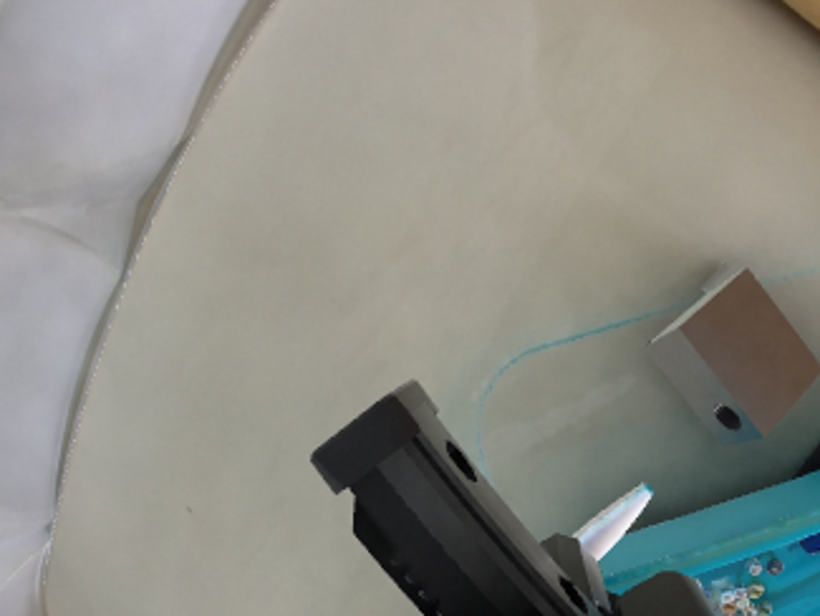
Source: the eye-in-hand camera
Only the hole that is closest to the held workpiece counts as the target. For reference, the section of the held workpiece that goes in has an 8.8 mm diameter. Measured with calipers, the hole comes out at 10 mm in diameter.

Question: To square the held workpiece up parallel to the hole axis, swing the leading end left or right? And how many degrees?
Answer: 0°
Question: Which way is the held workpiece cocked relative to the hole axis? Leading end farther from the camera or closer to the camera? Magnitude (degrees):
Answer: 2° closer
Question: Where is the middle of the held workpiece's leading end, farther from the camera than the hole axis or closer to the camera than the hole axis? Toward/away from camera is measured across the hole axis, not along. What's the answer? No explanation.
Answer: Closer
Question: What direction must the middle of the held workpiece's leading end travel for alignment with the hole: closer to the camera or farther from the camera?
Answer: Farther
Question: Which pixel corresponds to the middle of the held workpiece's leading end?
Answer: [649, 487]
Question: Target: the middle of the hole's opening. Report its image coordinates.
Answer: [727, 417]
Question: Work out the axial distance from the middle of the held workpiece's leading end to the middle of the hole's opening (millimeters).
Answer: 33.5
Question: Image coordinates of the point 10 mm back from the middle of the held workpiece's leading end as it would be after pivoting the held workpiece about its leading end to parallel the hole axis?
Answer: [622, 512]
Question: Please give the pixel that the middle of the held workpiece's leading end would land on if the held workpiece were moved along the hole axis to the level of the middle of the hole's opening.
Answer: [727, 409]
